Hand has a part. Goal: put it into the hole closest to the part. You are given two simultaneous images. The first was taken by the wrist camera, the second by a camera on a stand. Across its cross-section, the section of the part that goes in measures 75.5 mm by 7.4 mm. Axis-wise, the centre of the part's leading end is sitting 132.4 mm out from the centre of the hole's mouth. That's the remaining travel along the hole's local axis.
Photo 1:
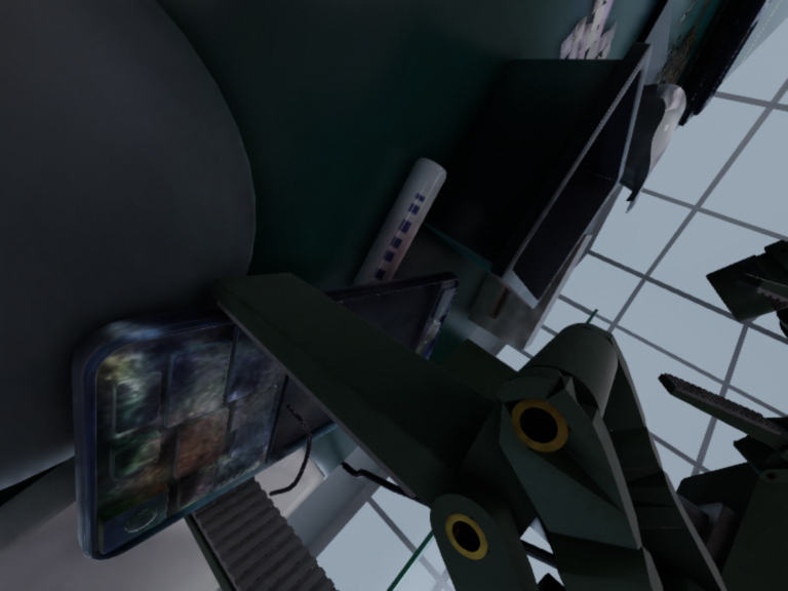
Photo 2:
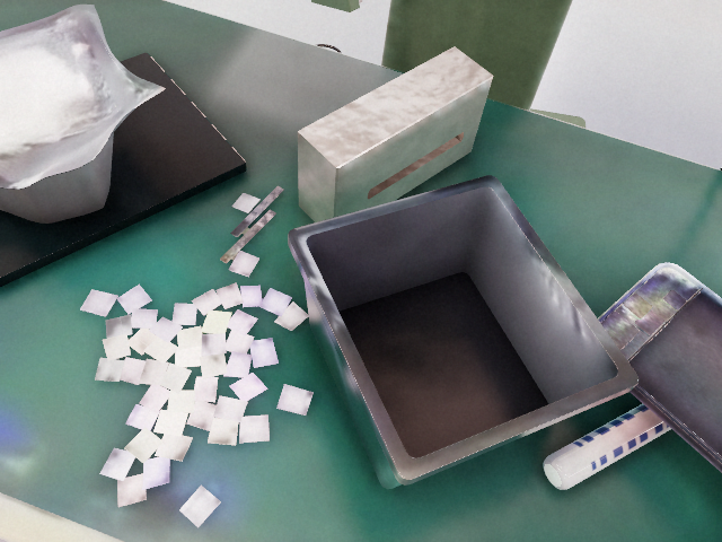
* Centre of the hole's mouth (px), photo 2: (417, 164)
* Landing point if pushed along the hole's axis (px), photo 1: (507, 301)
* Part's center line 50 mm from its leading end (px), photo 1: (388, 346)
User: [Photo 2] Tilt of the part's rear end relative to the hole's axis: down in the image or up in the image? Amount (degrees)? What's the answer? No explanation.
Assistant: Up, 0.9°
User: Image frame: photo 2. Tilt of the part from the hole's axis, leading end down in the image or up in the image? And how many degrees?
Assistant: Down, 0.9°
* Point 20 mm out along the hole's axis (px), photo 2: (441, 185)
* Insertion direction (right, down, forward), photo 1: [0.60, -0.11, 0.80]
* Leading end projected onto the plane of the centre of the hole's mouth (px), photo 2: (439, 144)
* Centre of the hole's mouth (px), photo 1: (509, 282)
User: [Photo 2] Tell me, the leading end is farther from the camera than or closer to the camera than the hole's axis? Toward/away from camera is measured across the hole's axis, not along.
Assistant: Farther
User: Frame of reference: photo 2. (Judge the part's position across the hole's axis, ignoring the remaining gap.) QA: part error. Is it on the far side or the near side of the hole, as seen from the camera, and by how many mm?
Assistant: Far side, 5.0 mm
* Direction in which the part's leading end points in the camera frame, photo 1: [0.59, -0.12, 0.80]
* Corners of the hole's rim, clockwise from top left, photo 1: (524, 241), (533, 245), (495, 320), (488, 315)
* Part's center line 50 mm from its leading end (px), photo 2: (706, 366)
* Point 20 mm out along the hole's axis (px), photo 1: (501, 284)
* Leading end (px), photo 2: (621, 297)
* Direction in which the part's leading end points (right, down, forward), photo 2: [-0.66, -0.64, 0.39]
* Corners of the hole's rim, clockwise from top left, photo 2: (368, 190), (464, 131), (462, 140), (367, 200)
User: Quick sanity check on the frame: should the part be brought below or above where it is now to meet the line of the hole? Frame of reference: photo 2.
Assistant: Below
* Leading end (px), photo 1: (436, 327)
